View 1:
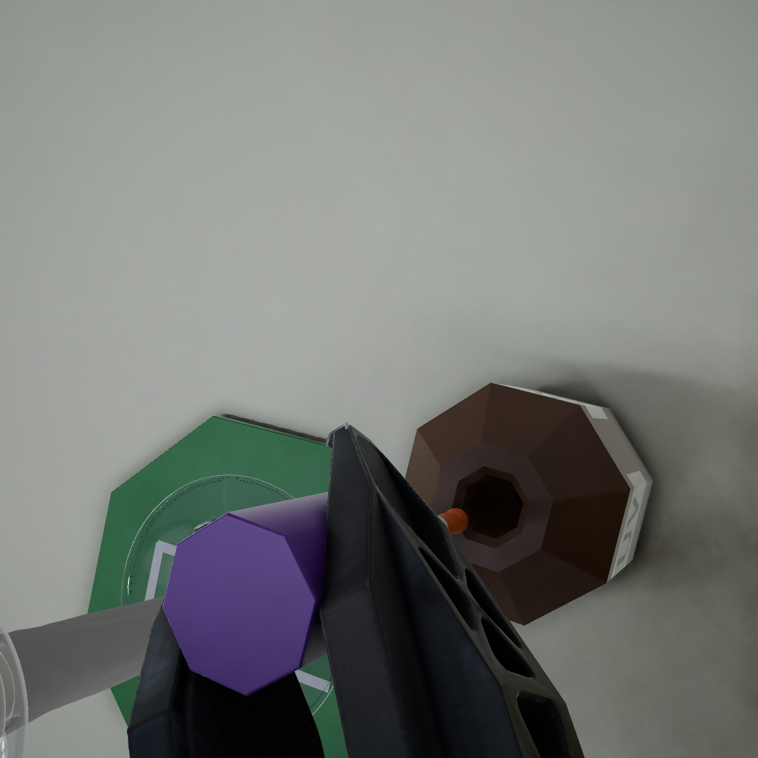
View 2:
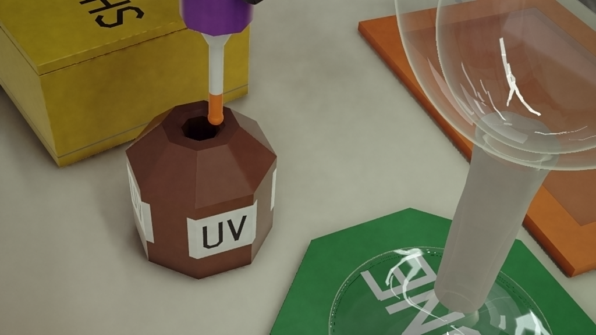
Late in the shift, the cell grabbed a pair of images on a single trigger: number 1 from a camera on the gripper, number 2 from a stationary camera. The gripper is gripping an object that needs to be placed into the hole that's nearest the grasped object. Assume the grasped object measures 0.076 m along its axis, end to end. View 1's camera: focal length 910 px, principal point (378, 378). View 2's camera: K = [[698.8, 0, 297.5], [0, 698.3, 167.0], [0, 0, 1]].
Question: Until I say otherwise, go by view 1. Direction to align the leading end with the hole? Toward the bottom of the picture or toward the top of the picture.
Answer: Up

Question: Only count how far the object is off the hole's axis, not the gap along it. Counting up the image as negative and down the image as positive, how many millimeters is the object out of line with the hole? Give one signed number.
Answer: +0.7 mm

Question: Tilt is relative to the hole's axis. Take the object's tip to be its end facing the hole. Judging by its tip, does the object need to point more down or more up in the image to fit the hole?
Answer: down

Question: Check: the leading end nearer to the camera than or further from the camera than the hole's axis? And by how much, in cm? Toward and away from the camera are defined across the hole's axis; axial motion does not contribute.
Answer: 0.53 cm further

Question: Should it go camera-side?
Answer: Yes.
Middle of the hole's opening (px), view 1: (489, 507)
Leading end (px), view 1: (459, 519)
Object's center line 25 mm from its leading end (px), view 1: (409, 538)
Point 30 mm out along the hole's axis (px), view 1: (433, 522)
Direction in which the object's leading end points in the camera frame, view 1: [0.39, 0.02, 0.92]
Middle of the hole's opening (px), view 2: (200, 124)
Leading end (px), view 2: (215, 123)
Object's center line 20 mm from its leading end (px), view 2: (216, 67)
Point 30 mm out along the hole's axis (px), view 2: (197, 41)
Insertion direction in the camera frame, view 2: [-0.07, 0.72, 0.69]
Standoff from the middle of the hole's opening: 0.29 cm
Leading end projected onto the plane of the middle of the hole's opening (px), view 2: (215, 130)
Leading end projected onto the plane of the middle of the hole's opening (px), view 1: (464, 518)

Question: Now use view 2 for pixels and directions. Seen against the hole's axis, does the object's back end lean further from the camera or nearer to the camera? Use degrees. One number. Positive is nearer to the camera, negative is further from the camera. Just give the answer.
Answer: -1.2

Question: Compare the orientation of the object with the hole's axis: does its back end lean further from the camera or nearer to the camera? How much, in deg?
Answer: 1.2° further
